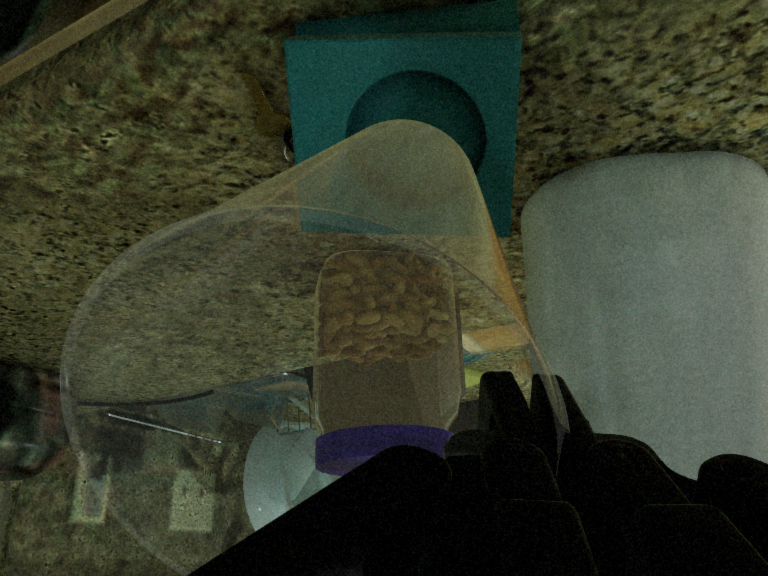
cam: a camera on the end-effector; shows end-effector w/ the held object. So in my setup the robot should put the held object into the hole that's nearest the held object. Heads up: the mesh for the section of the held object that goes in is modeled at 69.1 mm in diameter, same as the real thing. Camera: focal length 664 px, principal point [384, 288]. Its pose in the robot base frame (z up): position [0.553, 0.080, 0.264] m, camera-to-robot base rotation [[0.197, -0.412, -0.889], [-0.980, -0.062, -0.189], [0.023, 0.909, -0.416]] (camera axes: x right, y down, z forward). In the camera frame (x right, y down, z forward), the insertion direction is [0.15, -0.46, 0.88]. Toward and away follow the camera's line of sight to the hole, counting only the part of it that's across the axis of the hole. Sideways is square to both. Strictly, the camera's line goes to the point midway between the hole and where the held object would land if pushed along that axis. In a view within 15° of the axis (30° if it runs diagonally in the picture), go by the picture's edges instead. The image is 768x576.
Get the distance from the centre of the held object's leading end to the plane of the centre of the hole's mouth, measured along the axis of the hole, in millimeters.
28.4
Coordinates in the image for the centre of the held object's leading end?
[404, 189]
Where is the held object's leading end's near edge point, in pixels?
[429, 126]
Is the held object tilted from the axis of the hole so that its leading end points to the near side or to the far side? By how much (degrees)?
0.6° to the far side
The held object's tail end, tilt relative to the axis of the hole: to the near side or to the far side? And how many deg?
0.6° to the near side
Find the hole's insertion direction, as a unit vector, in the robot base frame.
[-0.56, -0.29, -0.78]
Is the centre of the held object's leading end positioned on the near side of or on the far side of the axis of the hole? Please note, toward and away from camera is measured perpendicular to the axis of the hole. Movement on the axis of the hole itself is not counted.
far side
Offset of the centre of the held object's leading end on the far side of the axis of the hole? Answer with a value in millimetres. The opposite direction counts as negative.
13.6
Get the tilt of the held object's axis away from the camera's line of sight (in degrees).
19.5
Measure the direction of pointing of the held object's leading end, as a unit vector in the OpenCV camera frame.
[0.15, -0.45, 0.88]
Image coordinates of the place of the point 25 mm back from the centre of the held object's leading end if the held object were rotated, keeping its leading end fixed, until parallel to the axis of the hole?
[396, 208]
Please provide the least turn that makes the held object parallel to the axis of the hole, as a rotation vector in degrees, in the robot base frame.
[0, -1, 0]
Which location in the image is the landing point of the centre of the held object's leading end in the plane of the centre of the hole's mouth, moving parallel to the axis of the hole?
[411, 171]
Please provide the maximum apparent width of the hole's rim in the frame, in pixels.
142
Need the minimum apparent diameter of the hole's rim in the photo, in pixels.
139
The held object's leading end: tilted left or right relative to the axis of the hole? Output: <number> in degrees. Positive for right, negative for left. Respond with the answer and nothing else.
-0.1
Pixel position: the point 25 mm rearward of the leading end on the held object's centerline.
[397, 207]
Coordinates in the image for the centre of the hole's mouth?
[414, 143]
